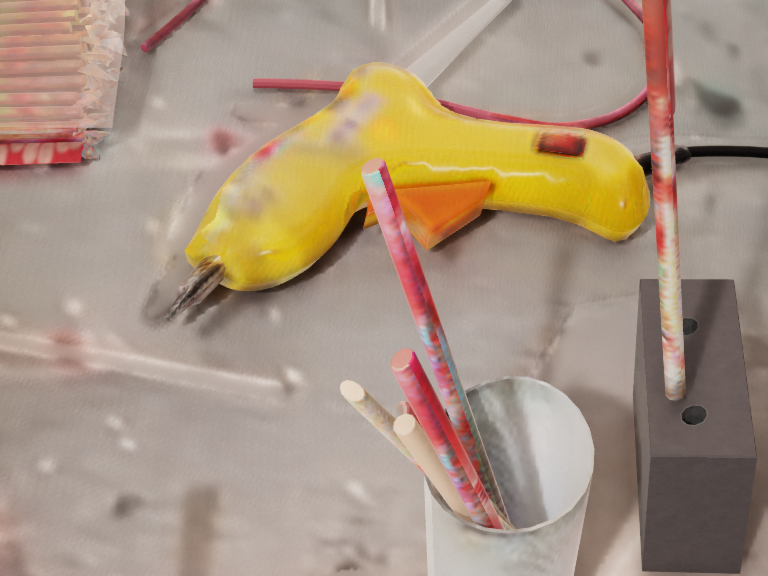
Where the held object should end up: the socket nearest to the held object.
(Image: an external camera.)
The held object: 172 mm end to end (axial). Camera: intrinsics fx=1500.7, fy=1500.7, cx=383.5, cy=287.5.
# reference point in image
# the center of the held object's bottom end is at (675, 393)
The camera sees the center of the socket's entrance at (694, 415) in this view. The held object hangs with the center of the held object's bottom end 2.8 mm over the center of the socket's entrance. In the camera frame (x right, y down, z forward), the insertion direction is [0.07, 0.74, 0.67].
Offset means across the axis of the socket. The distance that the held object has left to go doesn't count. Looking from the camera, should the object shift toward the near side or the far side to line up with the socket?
Near side

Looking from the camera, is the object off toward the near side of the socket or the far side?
Far side

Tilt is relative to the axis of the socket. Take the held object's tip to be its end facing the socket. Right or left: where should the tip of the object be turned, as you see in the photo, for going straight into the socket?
left

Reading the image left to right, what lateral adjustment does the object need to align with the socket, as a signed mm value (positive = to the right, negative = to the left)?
+4.6 mm

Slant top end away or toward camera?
away

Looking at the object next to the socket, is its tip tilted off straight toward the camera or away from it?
Its tip is tilted off away from the camera.
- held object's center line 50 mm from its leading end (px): (667, 242)
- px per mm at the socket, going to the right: 4.4
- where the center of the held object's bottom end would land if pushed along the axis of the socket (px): (674, 402)
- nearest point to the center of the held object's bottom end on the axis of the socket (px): (694, 406)
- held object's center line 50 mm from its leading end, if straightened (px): (690, 229)
